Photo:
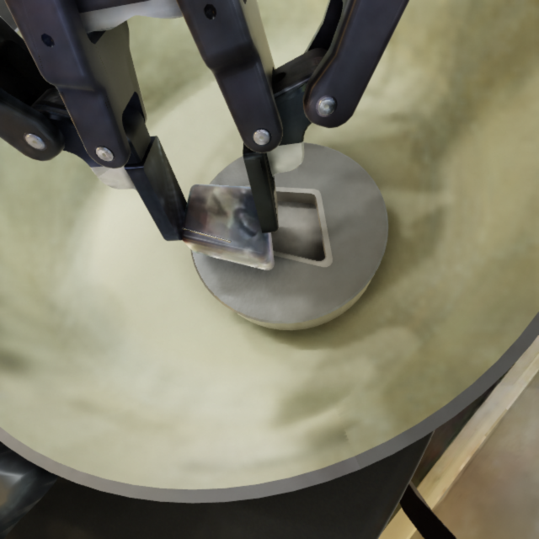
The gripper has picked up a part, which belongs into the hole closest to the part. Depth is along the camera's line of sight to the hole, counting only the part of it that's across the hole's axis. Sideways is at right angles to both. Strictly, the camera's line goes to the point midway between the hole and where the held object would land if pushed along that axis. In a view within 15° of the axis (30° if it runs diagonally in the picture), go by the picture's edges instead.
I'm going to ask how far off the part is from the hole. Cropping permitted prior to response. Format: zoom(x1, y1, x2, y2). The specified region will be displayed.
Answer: zoom(110, 140, 380, 410)
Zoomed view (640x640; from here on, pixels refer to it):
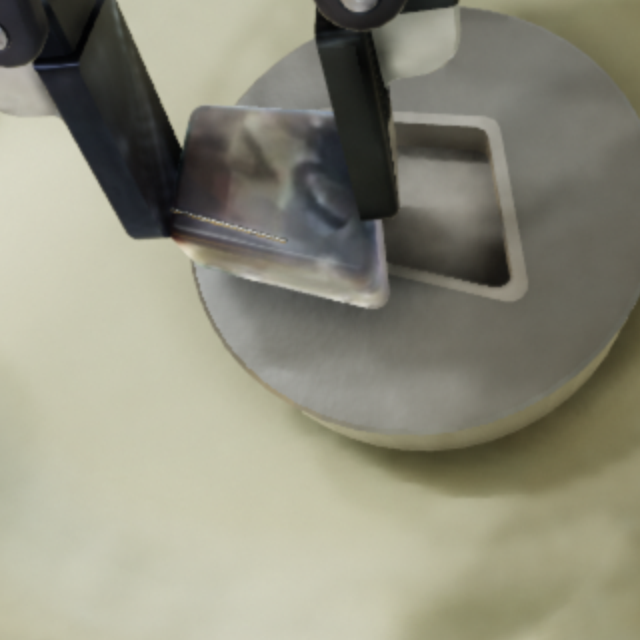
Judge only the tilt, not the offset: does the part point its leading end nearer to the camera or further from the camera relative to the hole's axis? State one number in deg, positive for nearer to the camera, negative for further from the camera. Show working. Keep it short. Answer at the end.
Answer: Leading end at [297, 223]
10 mm back along its center line: [283, 198]
If it were straight, that would be at [283, 201]
The difference has a component of 2.2 px further from the camera
At about 4.58 px/mm, that's 2.2 / 4.58 = 0.5 mm
Its top leans asin(0.5 / 10) = 3° that way, so its leading end points nearer to the camera
Final answer: +3
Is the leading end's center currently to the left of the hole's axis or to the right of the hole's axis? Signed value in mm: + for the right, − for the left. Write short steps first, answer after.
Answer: Leading end at [297, 223], hole at [410, 197]
Gap along the axis ≈ 4.9 mm
Pushed straight in, it lands at [304, 233]
Its miss has a component of 111.4 px to the left
Scale that way ≈ 4.81 px/mm
Offset = 111.4 / 4.81 = 23.2 mm
Final answer: -23.2
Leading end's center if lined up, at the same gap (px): [407, 186]
